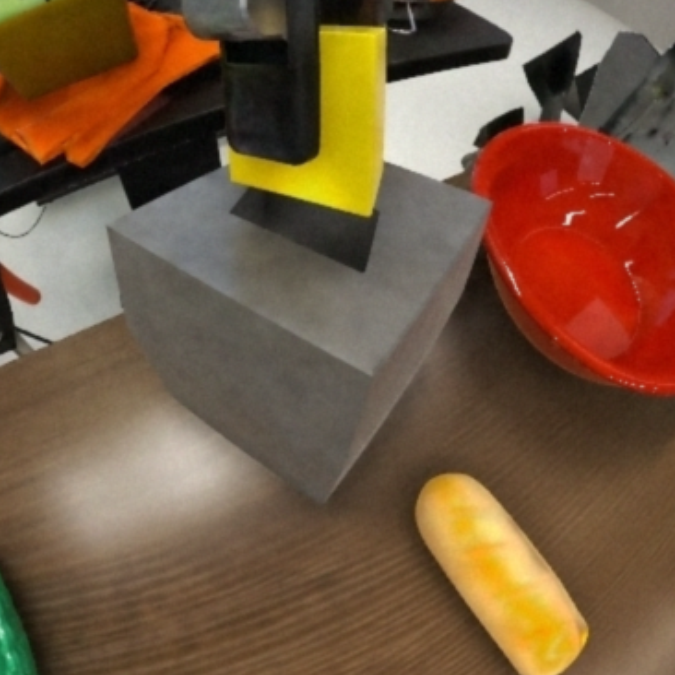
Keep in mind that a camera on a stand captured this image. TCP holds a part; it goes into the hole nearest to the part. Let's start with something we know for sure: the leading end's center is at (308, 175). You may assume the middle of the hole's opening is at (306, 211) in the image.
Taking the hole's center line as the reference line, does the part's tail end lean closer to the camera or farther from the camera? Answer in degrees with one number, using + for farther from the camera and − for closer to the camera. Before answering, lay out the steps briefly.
Leading end at (308, 175)
10 mm back along its center line: (307, 138)
If it were straight, that would be at (311, 139)
The difference has a component of 1.0 px farther from the camera
At about 1.43 px/mm, that's 1.0 / 1.43 = 0.7 mm
Its tail end leans asin(0.7 / 10) = 4° that way, so its leading end points closer to the camera
Final answer: 4
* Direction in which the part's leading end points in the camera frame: [0.06, 0.83, 0.55]
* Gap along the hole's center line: 10.5 mm
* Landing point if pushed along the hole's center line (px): (305, 210)
